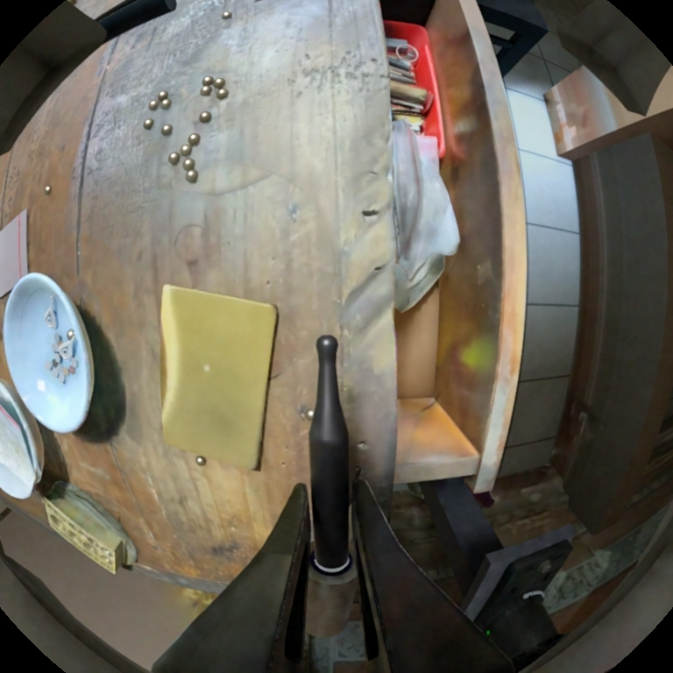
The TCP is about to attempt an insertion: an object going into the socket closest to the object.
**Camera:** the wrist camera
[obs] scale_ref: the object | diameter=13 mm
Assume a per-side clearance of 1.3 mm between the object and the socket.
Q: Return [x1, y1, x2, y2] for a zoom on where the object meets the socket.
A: [270, 440, 430, 600]
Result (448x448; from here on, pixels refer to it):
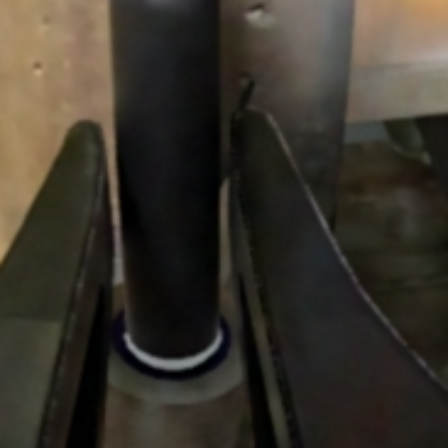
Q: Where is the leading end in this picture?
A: (173, 345)
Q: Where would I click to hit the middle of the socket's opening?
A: (171, 334)
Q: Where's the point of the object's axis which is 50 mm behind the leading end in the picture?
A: (165, 47)
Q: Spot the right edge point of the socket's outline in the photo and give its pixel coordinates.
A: (226, 340)
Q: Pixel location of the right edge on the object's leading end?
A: (217, 346)
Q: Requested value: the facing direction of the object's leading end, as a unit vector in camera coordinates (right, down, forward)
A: [0.01, 1.00, 0.06]
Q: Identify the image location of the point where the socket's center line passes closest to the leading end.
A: (172, 329)
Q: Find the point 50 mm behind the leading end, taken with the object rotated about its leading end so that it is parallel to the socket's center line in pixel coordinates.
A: (208, 81)
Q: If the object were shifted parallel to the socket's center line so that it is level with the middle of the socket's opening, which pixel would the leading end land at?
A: (172, 350)
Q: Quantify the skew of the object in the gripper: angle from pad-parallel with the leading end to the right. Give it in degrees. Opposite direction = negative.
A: 0
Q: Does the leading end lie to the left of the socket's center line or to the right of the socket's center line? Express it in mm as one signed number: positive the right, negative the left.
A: 0
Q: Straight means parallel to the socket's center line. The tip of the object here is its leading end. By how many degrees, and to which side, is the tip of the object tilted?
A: 6° to the right
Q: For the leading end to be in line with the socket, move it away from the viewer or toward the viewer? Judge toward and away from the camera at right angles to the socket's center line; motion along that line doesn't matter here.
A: Away
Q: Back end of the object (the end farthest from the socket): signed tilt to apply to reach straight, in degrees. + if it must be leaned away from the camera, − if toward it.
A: -7°
